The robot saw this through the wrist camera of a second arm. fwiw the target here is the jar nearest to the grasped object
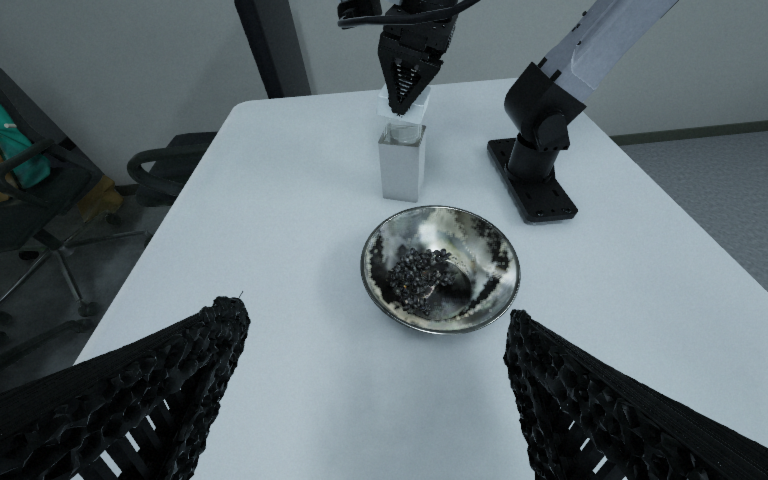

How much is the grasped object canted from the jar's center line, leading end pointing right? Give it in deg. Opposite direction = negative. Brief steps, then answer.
Leading end at [402, 109]
20 mm back along its center line: [404, 94]
If it were straight, that would be at [402, 93]
The difference has a component of 2.5 px right
At about 0.78 px/mm, that's 2.5 / 0.78 = 3.2 mm
Its upper end leans asin(3.2 / 20) = 9° that way, so its leading end points left
=> -9
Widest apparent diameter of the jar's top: 37 px
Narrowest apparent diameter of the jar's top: 19 px
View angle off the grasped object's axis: 64°
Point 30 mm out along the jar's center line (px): [402, 97]
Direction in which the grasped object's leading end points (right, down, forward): [-0.10, 0.63, 0.77]
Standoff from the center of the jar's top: 13.5 mm
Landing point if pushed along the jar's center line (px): [402, 118]
